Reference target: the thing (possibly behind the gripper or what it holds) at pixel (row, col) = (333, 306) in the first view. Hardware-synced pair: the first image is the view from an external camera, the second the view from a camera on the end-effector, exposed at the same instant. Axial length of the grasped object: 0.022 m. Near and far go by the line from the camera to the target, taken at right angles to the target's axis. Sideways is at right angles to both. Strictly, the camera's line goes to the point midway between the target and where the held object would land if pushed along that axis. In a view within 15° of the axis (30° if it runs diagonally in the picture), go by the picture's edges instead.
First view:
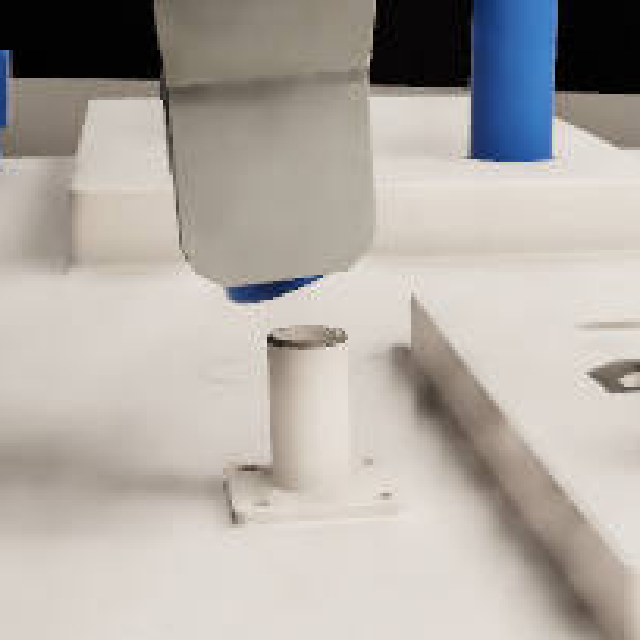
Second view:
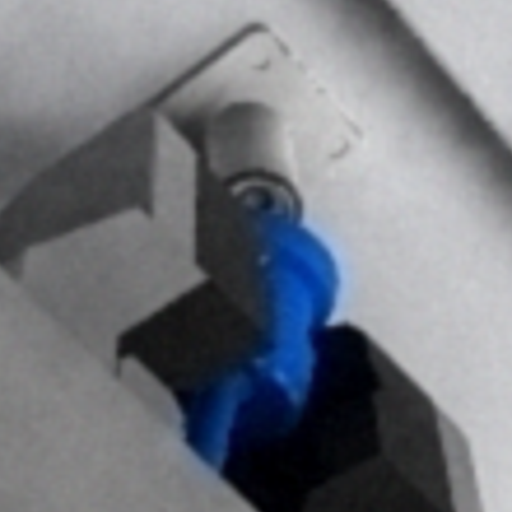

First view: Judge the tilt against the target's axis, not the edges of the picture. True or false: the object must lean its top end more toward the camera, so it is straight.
False

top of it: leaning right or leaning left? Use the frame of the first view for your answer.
left

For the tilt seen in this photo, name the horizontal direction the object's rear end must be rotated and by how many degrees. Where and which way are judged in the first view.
Right, 21°
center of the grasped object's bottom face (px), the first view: [294, 272]
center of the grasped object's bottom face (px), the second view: [256, 264]
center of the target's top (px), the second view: [256, 213]
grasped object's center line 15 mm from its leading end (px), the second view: [217, 399]
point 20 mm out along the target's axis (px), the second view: [271, 339]
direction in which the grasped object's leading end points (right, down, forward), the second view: [0.30, -0.61, 0.74]
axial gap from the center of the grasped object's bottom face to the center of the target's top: 6 mm
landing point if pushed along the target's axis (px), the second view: [252, 227]
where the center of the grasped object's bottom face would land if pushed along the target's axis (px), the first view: [295, 336]

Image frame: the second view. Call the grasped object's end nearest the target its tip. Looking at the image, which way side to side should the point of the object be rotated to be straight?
Left

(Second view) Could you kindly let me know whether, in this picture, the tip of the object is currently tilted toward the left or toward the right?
The tip is tilted toward the right.
